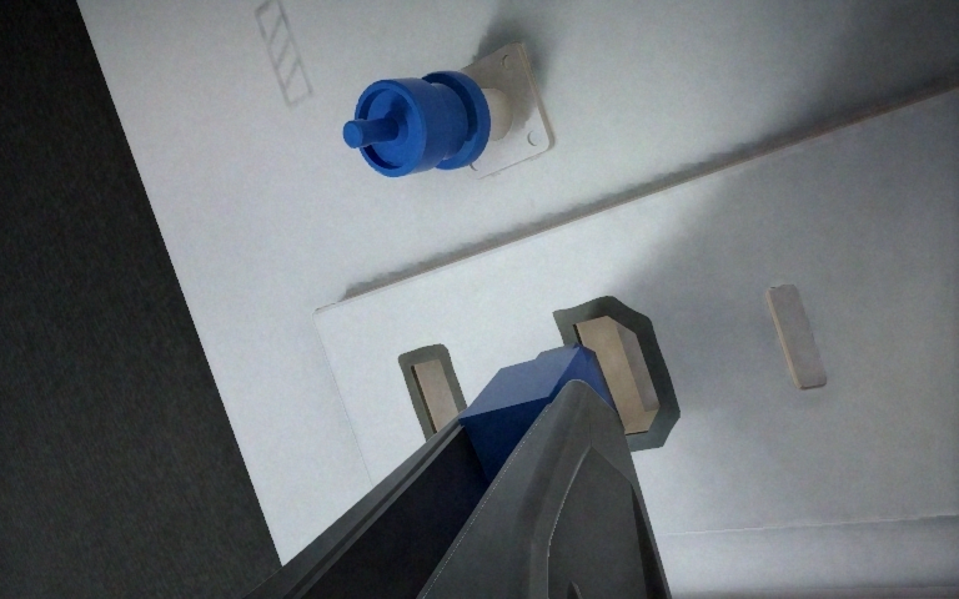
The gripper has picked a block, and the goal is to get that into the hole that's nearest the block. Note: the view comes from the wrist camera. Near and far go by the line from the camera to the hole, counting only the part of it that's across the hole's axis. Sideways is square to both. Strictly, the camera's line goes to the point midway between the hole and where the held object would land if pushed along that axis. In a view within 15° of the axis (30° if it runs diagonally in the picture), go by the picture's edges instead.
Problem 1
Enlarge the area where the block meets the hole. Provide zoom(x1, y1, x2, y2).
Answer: zoom(460, 280, 710, 530)
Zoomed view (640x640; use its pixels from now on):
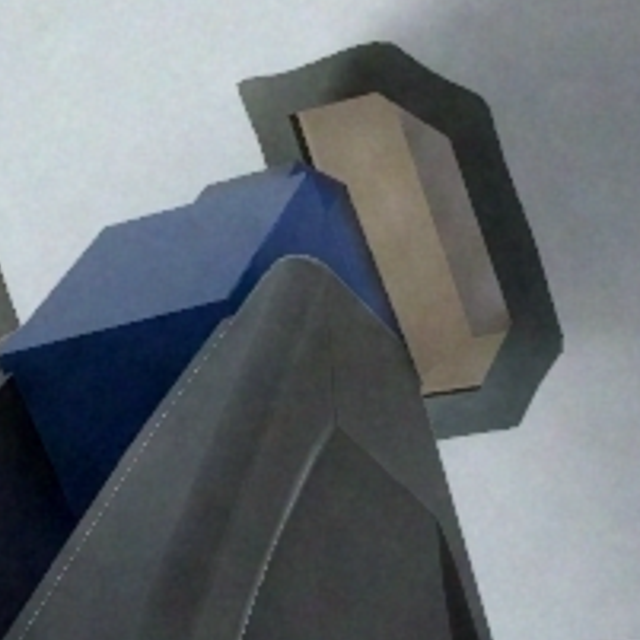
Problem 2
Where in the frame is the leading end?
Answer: (319, 300)
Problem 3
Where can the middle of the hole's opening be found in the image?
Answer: (408, 248)
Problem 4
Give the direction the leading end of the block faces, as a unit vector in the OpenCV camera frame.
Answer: [0.33, -0.31, 0.89]
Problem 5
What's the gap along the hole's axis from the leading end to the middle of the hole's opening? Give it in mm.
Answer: 7.3 mm
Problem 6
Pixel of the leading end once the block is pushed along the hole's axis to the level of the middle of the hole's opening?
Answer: (380, 259)
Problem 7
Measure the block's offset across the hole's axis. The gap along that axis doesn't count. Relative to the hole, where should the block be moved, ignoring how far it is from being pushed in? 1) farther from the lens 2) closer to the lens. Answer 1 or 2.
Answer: 2
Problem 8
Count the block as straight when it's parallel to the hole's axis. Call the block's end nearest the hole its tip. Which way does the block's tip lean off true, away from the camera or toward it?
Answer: Away
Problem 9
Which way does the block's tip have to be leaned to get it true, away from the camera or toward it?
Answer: Toward
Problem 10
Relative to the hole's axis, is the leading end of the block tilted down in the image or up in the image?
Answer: Up
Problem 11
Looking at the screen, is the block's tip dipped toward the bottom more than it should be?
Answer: No
